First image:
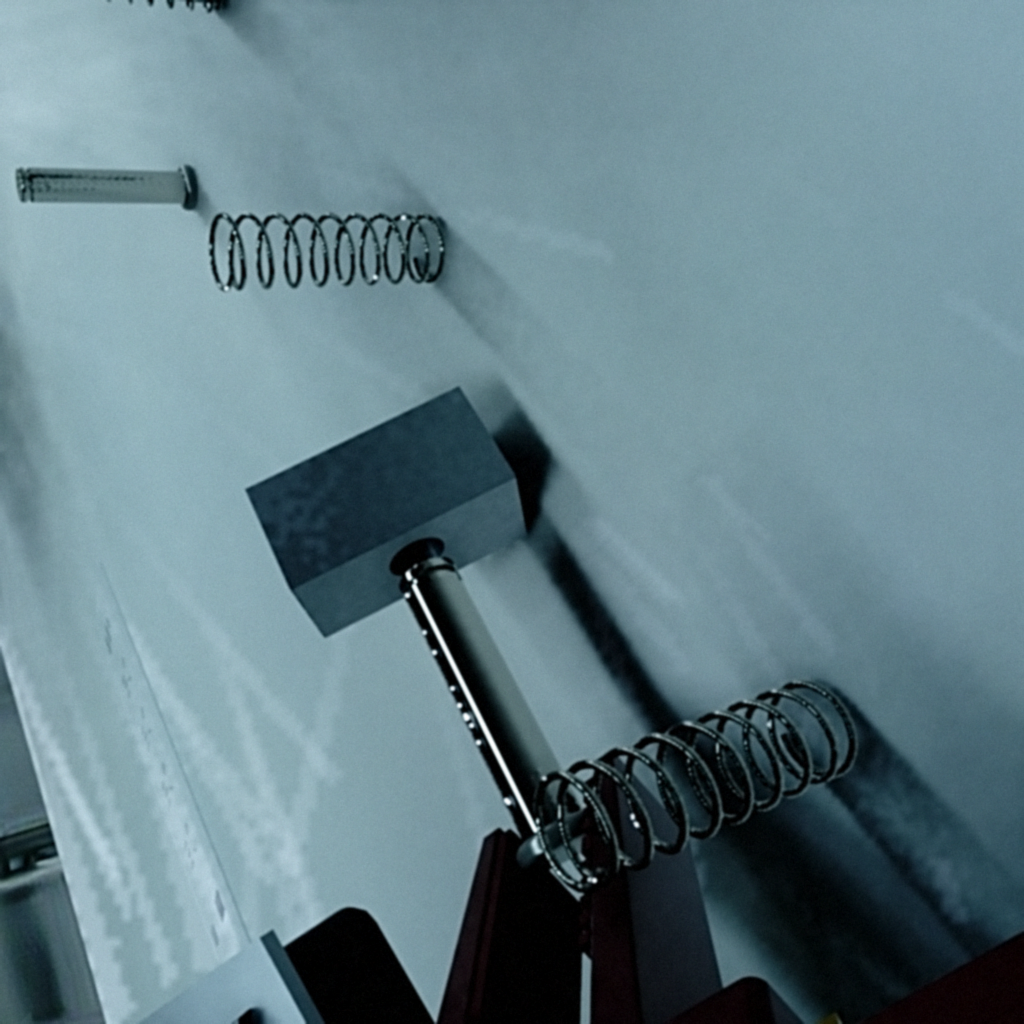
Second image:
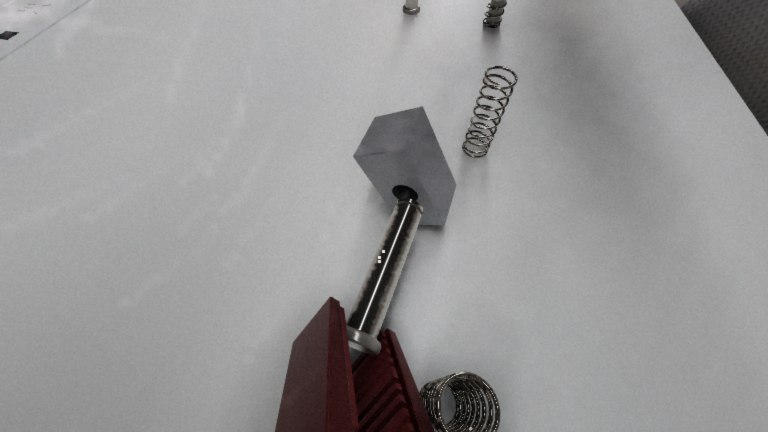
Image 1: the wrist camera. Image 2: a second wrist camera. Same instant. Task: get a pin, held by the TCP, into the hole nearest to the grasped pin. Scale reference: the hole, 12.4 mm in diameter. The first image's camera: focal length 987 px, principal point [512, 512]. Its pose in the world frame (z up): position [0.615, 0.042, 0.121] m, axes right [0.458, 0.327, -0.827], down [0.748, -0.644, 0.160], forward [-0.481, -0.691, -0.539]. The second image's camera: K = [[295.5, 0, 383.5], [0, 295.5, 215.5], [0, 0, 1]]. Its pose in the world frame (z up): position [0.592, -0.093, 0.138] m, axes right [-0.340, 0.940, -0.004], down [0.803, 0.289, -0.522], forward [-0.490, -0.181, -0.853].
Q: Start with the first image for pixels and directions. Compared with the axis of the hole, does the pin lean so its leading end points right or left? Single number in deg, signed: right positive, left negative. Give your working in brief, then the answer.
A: Leading end at [426, 574]
50 mm back along its center line: [541, 801]
If it were straight, that would be at [545, 798]
The difference has a component of 5.5 px left
At about 5.79 px/mm, that's 5.5 / 5.79 = 0.9 mm
Its rear end leans asin(0.9 / 50) = 1° that way, so its leading end points right
So: 1

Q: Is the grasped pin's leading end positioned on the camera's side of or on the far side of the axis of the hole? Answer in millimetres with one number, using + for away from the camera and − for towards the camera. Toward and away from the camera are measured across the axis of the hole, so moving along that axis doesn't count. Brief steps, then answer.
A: The first image: leading end at [426, 574], hole at [417, 557]
The second image: leading end at [410, 206], hole at [404, 194]
Let g be the gap along the axis, d the offset away from the first image's camera, and s the offset to the right in the first image
s ≈ -0.1 mm
In the first image it looks 3.9 mm out along the axis: 0.87 g + 0.49 d = 3.9
In the second image it looks 4.1 mm across the axis (right is positive): -0.76 d + 0.65 s = 4.1
Solving: g = 7.6 mm, d = -5.5 mm
So: -5.5
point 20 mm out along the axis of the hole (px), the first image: [459, 635]
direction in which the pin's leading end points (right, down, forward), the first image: [-0.44, -0.76, 0.48]
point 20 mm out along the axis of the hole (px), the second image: [390, 230]
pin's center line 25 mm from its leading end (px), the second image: [390, 256]
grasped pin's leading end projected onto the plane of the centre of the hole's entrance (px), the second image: [415, 193]
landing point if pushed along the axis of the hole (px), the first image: [410, 545]

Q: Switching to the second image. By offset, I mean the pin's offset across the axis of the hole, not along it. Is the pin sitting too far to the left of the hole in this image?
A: No

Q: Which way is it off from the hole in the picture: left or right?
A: Right
